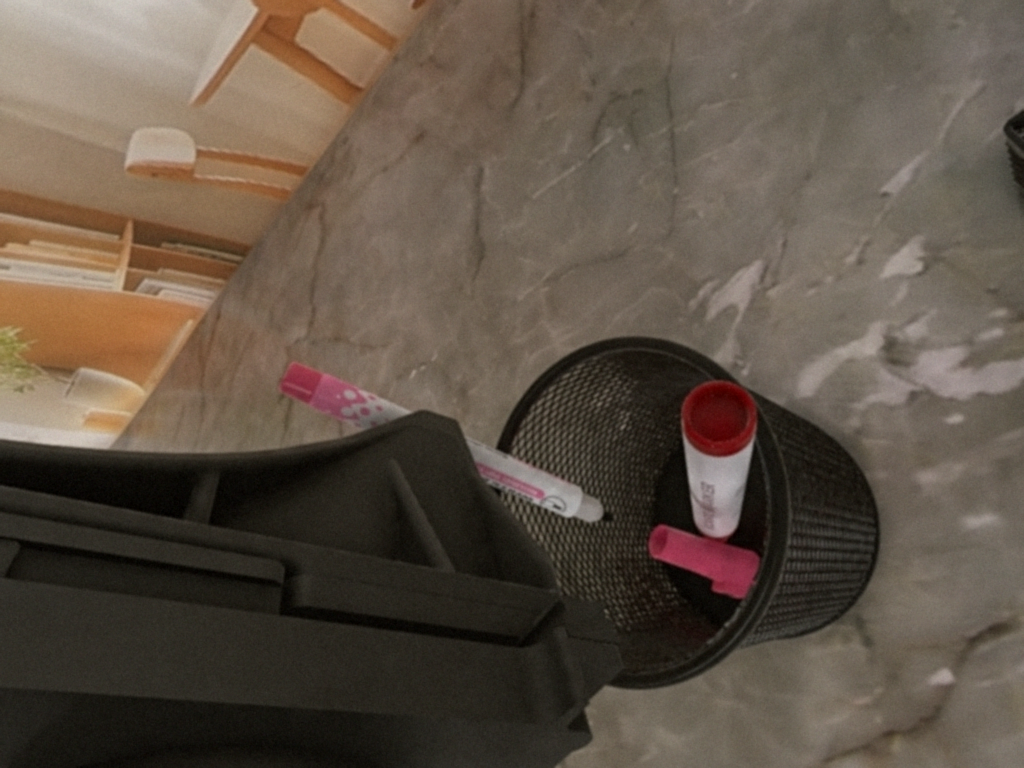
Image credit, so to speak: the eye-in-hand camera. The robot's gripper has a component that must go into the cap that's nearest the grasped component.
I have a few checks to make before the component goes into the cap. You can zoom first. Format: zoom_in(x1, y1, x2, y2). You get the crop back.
zoom_in(510, 430, 700, 620)
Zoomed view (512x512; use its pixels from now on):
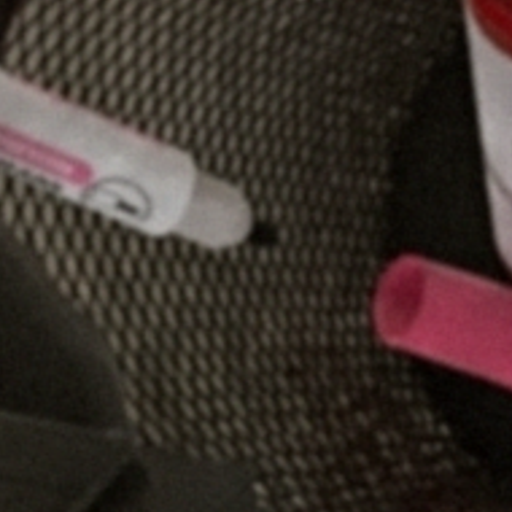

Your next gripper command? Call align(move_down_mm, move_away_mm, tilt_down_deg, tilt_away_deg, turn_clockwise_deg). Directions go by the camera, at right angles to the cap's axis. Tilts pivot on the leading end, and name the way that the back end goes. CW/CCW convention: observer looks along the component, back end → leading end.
align(1.6, 0.2, 4, 1, 0)
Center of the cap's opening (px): (399, 298)
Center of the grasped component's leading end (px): (279, 242)
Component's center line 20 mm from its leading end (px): (135, 179)
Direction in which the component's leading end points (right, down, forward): [0.86, 0.42, 0.28]
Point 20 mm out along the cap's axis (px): (255, 249)
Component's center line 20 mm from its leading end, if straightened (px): (129, 190)
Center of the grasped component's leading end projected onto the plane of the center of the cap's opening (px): (404, 285)
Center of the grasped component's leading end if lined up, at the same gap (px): (274, 255)
